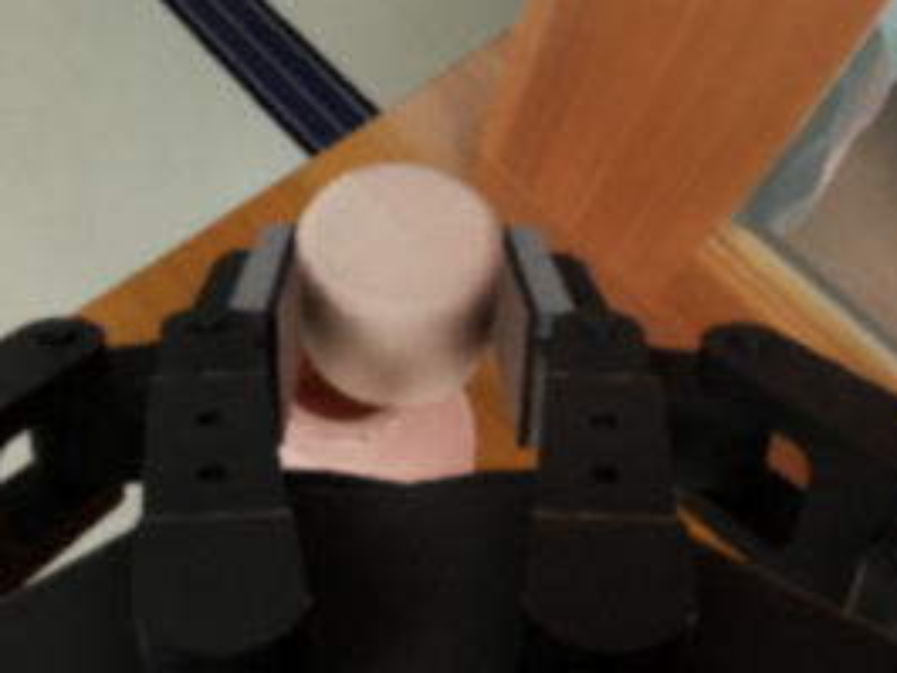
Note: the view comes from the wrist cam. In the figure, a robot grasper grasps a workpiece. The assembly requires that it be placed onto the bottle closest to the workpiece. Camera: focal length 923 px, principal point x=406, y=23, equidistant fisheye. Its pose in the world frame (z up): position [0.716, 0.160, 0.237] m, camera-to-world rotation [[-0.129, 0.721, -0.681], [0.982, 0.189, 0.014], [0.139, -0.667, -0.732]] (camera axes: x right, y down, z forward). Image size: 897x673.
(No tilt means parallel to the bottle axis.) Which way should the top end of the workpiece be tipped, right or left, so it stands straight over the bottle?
It should be tipped right.
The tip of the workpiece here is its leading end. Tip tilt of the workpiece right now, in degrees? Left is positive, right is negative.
-9°
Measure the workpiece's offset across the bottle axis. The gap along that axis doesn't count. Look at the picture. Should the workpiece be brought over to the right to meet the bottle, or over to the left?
left
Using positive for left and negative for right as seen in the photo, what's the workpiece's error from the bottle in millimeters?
-8.2 mm
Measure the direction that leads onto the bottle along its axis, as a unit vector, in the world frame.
[0.00, 0.00, -1.00]
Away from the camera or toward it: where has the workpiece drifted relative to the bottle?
Away from it
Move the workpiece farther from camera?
No
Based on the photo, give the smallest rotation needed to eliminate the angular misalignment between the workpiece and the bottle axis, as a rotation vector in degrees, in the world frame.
[-8, 9, 0]
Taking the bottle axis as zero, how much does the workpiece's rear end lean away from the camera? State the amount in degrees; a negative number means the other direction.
8
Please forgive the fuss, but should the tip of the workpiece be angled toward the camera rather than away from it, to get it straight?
No
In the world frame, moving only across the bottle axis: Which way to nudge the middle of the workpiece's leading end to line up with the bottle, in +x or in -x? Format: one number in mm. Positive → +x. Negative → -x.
3.4
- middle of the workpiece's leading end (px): x=397, y=326
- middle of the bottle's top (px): x=342, y=355
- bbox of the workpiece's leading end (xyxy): [303, 253, 490, 407]
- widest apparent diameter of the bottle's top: 159 px
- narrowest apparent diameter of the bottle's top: 143 px
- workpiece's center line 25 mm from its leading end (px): x=400, y=240
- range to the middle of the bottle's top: 17.6 cm
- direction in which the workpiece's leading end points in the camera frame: [-0.03, 0.79, 0.61]
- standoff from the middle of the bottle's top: 10.5 mm
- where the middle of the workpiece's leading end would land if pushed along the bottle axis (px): x=390, y=347
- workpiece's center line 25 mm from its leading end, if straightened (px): x=418, y=264
